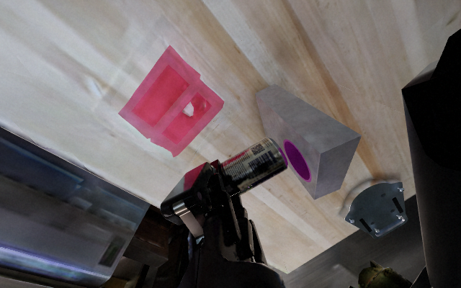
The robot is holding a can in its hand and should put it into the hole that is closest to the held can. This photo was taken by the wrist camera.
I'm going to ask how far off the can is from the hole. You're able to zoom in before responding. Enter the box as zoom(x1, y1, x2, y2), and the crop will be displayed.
zoom(190, 30, 380, 220)
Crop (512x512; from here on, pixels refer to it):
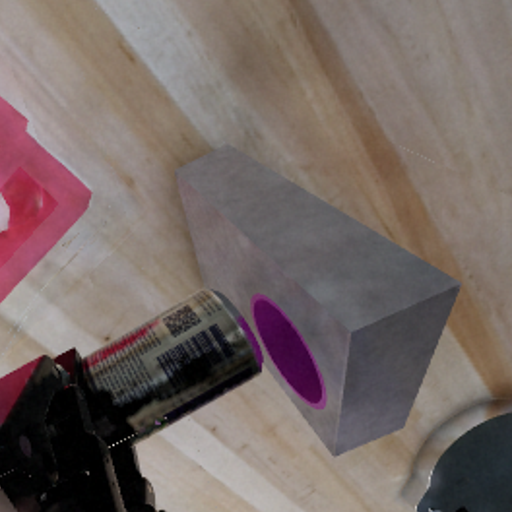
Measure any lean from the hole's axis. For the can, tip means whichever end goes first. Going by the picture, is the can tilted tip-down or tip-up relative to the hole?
tip-up
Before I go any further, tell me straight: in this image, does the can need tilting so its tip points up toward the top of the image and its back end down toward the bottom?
No
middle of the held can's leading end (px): [237, 326]
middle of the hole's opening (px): [284, 350]
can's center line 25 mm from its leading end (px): [195, 350]
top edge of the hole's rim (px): [256, 300]
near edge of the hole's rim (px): [304, 344]
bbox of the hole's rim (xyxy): [253, 299, 321, 403]
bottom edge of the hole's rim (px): [314, 403]
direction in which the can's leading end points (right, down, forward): [0.86, -0.50, -0.05]
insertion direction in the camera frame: [0.90, -0.42, -0.06]
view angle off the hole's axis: 73.3°
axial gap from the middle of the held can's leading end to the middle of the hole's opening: 15.1 mm
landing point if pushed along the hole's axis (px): [264, 314]
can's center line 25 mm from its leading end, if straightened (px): [193, 346]
